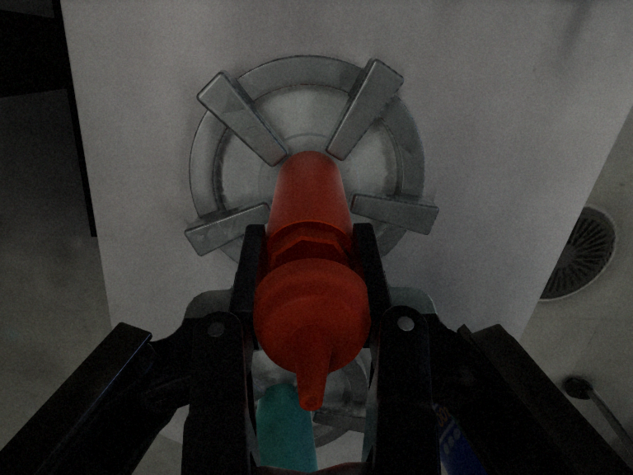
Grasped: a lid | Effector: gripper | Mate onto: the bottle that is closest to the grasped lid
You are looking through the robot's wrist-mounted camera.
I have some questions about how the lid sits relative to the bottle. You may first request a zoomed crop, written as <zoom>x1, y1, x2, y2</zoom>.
<zoom>130, 180, 410, 460</zoom>
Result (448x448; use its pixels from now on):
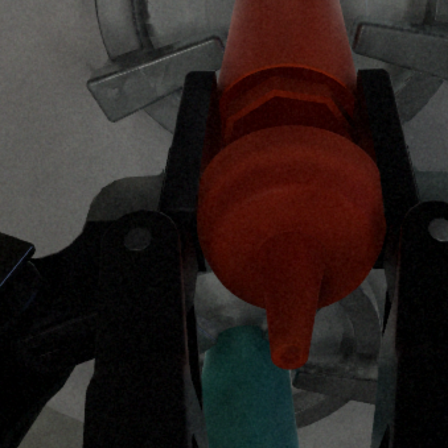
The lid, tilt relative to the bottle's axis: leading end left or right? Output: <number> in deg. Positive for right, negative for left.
+1
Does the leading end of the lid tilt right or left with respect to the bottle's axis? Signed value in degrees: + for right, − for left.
+1
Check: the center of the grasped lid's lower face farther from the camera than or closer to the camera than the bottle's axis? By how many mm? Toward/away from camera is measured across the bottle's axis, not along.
Farther, 3 mm
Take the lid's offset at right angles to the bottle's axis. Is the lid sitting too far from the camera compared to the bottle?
Yes
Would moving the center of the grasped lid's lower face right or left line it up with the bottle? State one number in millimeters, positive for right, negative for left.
0
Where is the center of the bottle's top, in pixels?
[288, 151]
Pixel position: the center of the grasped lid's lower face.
[291, 205]
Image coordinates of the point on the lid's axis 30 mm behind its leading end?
[298, 339]
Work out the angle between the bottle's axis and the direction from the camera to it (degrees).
32 deg
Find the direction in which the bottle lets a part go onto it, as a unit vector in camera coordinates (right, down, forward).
[-0.06, -0.44, 0.90]
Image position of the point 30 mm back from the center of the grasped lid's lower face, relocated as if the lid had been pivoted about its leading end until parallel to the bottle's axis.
[301, 339]
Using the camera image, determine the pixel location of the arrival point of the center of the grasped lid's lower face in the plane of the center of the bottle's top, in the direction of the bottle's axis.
[288, 162]
